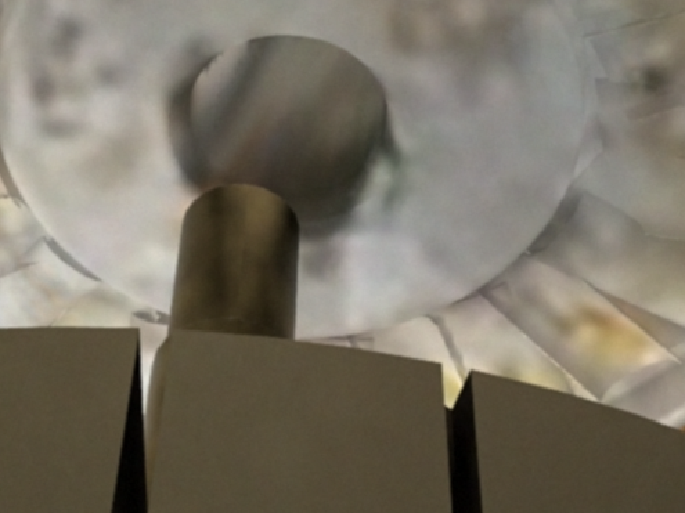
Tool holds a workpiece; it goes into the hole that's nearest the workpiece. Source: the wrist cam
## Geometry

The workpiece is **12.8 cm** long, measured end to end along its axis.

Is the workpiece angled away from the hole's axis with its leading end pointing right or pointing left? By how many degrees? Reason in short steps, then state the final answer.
Leading end at (241, 228)
30 mm back along its center line: (222, 433)
If it were straight, that would be at (219, 434)
The difference has a component of 3.1 px right
At about 10.38 px/mm, that's 3.1 / 10.38 = 0.3 mm
Its tail end leans asin(0.3 / 30) = 1° that way, so its leading end points left
So: 1° left
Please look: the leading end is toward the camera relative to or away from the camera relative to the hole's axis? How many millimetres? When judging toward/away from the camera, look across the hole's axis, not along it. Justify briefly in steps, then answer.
Leading end at (241, 228), hole at (286, 133)
Gap along the axis ≈ 3.3 mm
Pushed straight in, it lands at (243, 208)
Its miss has a component of 78.6 px away from the camera
Scale that way ≈ 6.92 px/mm
Offset = 78.6 / 6.92 = 11.4 mm
So: 11.4 mm away
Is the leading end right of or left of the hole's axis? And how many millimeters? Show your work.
Leading end at (241, 228), hole at (286, 133)
Gap along the axis ≈ 3.3 mm
Pushed straight in, it lands at (243, 208)
Its miss has a component of 37.0 px left
Scale that way ≈ 8.99 px/mm
Offset = 37.0 / 8.99 = 4.1 mm
So: 4.1 mm left
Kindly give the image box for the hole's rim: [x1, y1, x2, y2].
[172, 38, 402, 220]
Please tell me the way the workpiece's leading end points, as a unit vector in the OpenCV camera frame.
[0.03, -0.62, 0.78]
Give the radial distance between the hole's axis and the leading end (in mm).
12.1
